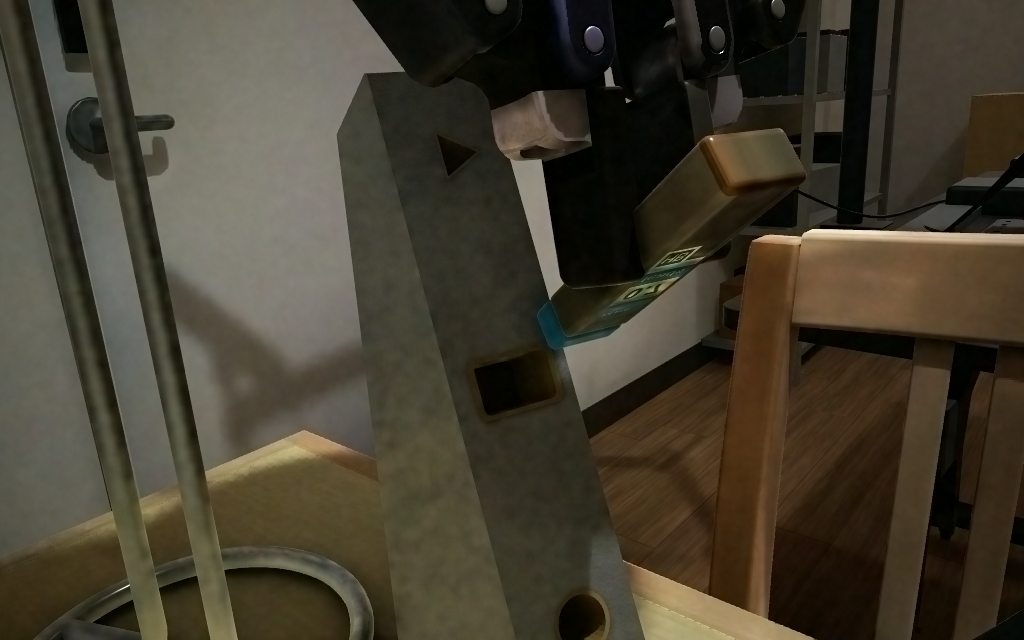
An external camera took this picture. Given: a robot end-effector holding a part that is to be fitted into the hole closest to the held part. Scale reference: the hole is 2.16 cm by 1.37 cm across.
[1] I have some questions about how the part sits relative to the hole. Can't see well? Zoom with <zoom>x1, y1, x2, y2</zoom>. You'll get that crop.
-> <zoom>380, 90, 840, 550</zoom>
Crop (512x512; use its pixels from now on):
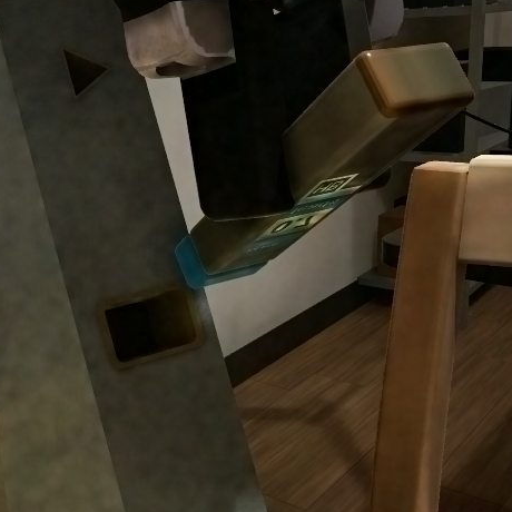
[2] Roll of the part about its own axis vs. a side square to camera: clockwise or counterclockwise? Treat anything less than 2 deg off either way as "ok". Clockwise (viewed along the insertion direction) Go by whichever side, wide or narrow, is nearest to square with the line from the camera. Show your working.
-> Across its leading end, its midline runs from (205, 240) to (222, 283)
Square to the camera, that would run from (197, 244) to (229, 279)
So it's rolled about 24° clockwise
Answer: Clockwise
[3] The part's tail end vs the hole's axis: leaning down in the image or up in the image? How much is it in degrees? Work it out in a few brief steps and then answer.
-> Leading end at (213, 262)
50 mm back along its center line: (335, 152)
If it were straight, that would be at (354, 205)
The difference has a component of 57.4 px up in the image
At about 5.77 px/mm, that's 57.4 / 5.77 = 9.9 mm
Its tail end leans asin(9.9 / 50) = 11° that way, so its leading end points down in the image
Answer: Up, 11 deg
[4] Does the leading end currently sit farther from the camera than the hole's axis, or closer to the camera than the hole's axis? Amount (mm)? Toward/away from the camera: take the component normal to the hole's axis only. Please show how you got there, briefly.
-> Leading end at (213, 262), hole at (151, 323)
Gap along the axis ≈ 15.0 mm
Pushed straight in, it lands at (183, 274)
Its miss has a component of 47.1 px farther from the camera
Scale that way ≈ 3.71 px/mm
Offset = 47.1 / 3.71 = 12.7 mm
Answer: Farther, 12.7 mm
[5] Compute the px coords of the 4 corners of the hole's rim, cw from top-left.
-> (103, 306), (182, 286), (198, 341), (118, 364)
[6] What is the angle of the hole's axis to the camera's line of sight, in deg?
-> 26 deg
